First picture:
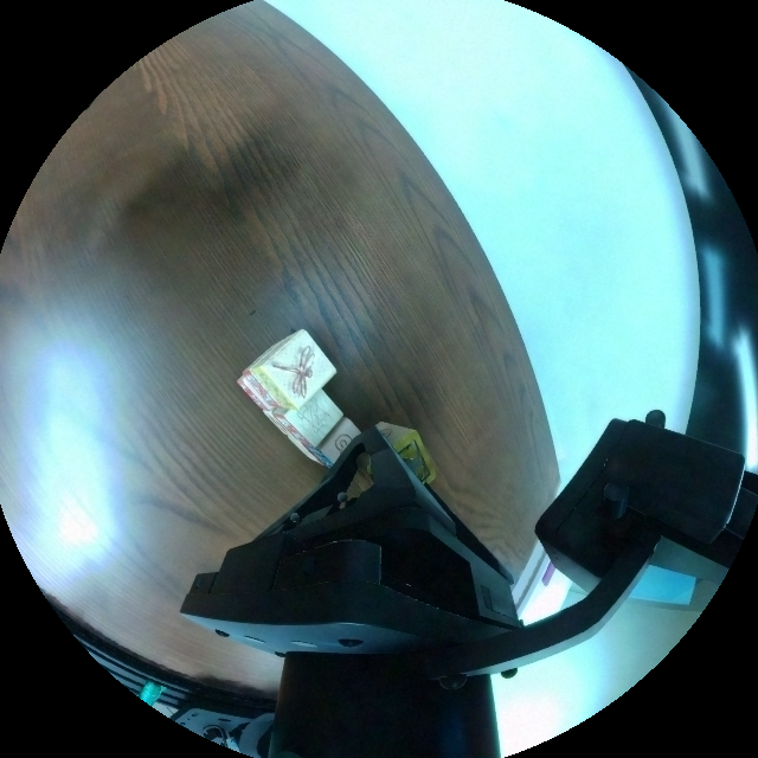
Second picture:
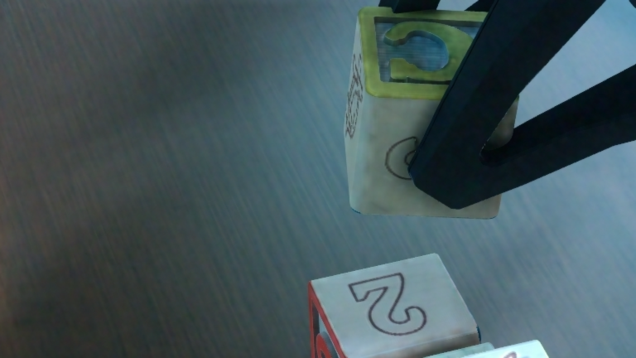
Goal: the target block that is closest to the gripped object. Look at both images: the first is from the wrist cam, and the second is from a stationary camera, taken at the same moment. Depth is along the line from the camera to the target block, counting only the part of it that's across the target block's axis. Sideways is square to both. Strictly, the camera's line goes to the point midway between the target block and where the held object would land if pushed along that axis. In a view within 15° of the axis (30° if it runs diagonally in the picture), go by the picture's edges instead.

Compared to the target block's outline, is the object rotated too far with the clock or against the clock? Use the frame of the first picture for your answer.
with

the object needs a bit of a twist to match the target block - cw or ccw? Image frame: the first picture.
ccw

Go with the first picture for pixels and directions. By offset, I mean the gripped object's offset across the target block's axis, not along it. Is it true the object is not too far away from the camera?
Yes

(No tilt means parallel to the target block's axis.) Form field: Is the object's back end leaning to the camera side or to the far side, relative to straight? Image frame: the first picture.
The back end leans 6° to the camera side.

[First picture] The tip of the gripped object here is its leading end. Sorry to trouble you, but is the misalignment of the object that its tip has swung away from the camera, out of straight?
Yes

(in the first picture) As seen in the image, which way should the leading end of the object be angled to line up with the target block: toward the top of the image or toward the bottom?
bottom

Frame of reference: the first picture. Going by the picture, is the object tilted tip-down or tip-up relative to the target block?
tip-up
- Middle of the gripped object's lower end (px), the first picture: [372, 457]
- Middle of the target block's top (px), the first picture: [347, 447]
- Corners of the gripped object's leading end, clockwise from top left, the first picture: [337, 450], [382, 419], [403, 462], [363, 493]
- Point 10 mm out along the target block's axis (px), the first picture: [355, 450]
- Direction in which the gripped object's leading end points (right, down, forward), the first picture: [-0.50, 0.00, 0.87]
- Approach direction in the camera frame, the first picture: [-0.61, 0.03, 0.80]
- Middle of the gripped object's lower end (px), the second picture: [419, 171]
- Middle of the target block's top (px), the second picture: [392, 303]
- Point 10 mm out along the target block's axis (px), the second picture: [392, 267]
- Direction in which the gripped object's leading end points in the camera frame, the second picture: [-0.09, 0.78, 0.62]
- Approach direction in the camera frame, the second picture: [0.04, 0.80, 0.60]
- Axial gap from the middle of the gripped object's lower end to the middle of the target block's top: 40.4 mm
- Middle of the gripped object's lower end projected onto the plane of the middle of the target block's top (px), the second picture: [421, 321]
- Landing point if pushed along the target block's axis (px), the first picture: [336, 444]

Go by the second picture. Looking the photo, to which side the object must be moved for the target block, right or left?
Left

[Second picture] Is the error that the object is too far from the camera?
No

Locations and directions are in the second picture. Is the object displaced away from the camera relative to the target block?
No

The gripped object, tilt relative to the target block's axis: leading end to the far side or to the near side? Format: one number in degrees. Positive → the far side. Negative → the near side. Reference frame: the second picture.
1
